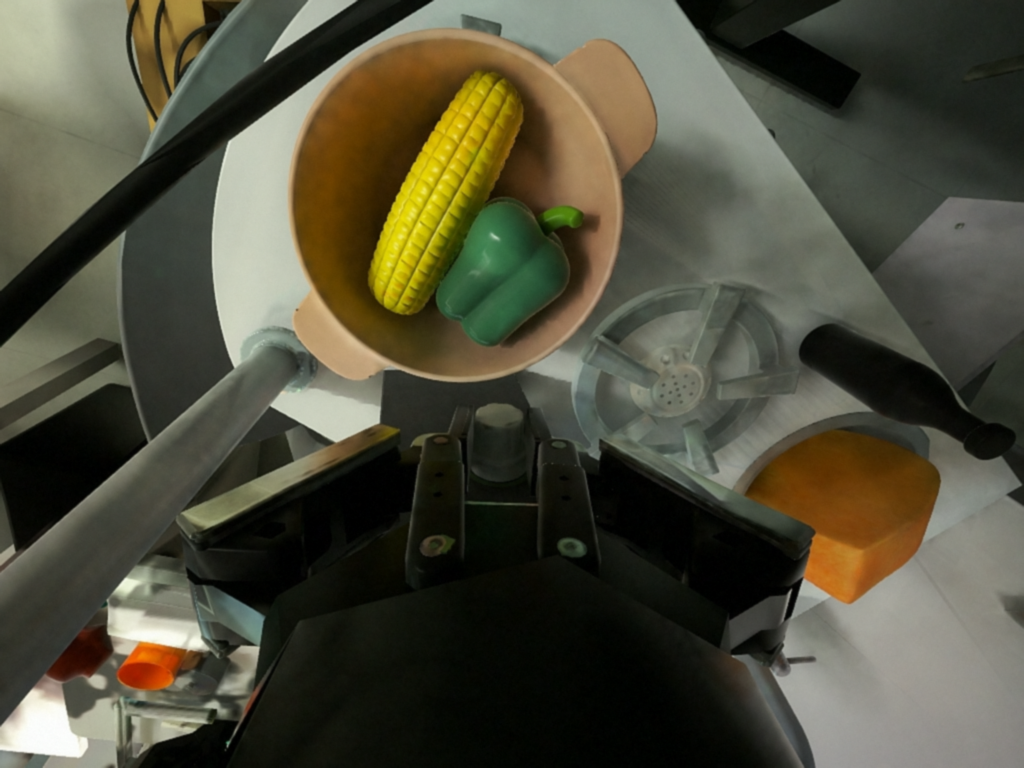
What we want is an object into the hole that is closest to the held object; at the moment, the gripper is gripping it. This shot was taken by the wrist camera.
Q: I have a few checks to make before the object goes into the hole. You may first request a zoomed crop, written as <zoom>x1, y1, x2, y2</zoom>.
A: <zoom>390, 370, 540, 520</zoom>
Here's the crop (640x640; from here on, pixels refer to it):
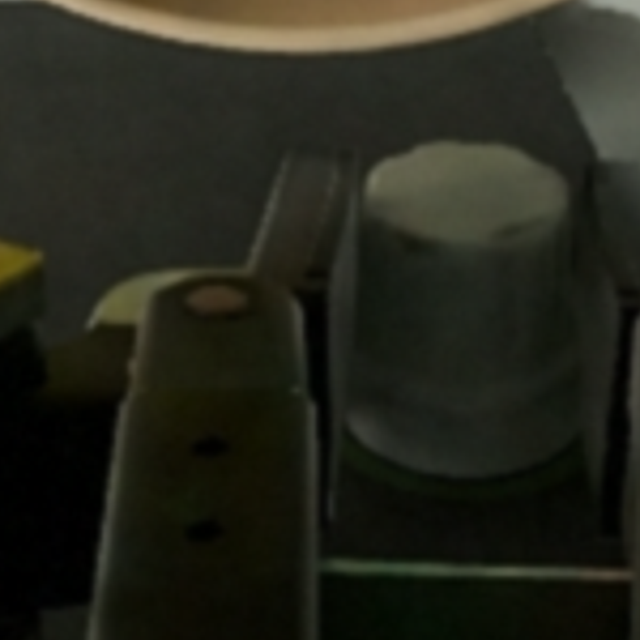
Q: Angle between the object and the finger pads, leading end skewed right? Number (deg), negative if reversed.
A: +2.2
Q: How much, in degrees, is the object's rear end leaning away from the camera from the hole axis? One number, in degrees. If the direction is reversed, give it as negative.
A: +0.7
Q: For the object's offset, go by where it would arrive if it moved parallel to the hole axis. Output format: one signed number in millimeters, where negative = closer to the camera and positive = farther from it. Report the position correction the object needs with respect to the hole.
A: 4.6
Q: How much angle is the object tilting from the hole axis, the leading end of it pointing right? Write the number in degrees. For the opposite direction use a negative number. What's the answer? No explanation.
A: +3.2
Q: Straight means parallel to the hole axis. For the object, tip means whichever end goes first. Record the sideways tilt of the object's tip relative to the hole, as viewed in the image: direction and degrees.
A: Right, 3.2°
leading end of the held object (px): (463, 398)
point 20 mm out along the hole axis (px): (474, 223)
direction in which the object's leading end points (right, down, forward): [-0.02, 0.89, 0.46]
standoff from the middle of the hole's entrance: 2.4 mm
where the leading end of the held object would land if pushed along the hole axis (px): (462, 417)
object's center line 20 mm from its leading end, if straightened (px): (476, 229)
